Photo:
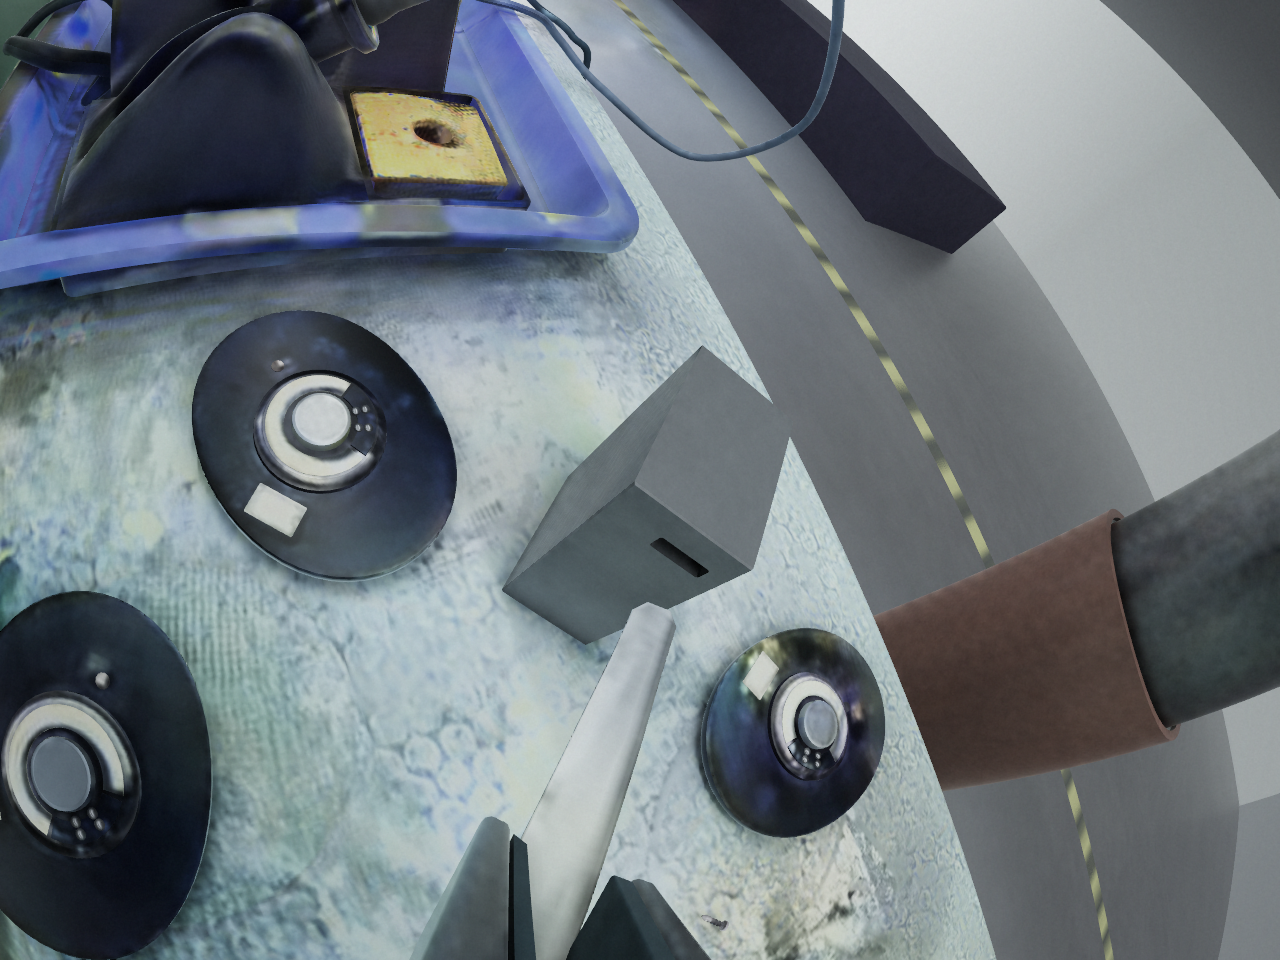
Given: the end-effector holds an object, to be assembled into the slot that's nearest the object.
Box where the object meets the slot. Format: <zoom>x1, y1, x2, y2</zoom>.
<zoom>440, 470, 800, 830</zoom>
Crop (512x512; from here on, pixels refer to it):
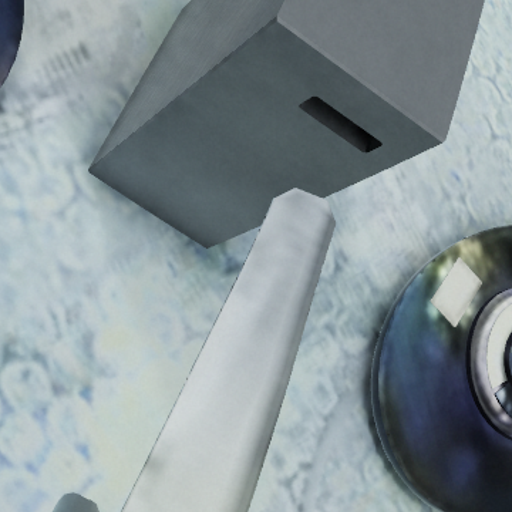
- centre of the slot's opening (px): [340, 125]
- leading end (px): [309, 198]
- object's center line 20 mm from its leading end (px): [267, 308]
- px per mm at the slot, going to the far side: 3.6
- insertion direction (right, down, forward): [0.34, -0.70, 0.63]
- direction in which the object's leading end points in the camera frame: [0.29, -0.57, 0.77]
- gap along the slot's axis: 15 mm
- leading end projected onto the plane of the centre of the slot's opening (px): [340, 119]
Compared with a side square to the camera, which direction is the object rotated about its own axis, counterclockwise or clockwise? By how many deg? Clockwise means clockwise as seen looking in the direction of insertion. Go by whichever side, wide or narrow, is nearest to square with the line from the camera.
2.0° clockwise
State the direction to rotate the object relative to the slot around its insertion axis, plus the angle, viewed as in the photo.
clockwise, 22.9°
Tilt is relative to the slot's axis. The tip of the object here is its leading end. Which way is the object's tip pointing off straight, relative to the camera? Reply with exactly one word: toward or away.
away
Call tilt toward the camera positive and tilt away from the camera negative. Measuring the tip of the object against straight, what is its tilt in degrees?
-11.7°
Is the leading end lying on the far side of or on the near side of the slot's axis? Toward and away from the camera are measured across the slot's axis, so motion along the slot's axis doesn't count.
near side
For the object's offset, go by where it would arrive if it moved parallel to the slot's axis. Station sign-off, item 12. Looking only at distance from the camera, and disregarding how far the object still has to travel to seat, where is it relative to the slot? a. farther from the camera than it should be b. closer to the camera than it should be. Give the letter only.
b
